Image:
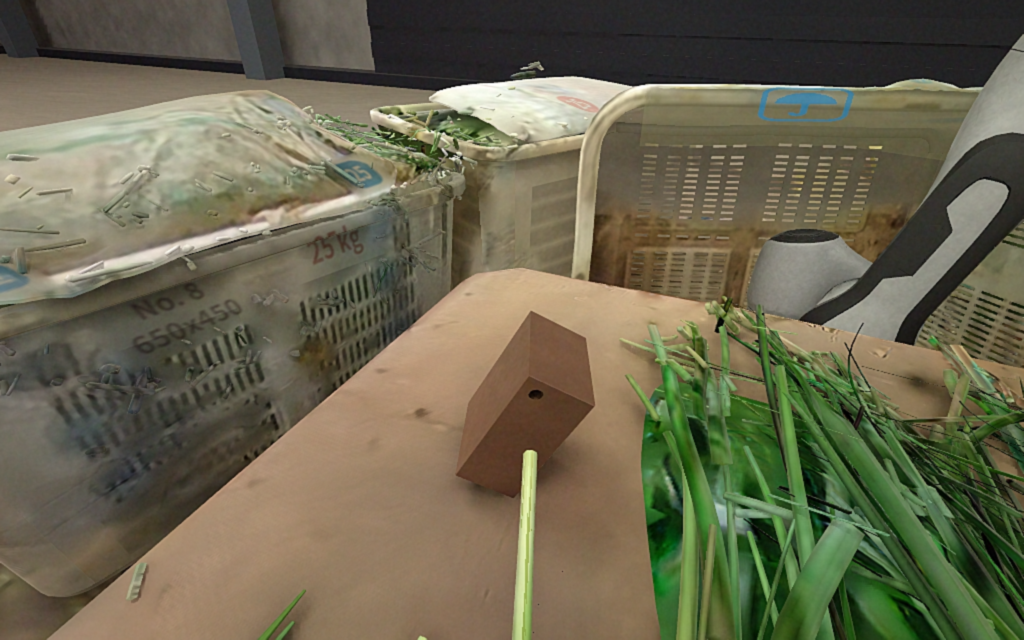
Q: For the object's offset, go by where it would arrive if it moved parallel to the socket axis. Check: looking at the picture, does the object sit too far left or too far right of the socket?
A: Too far left
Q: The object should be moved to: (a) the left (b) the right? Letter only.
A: b
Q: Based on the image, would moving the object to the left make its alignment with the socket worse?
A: Yes
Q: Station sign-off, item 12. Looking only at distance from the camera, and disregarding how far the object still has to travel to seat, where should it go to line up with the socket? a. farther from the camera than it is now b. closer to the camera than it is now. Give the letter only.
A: b
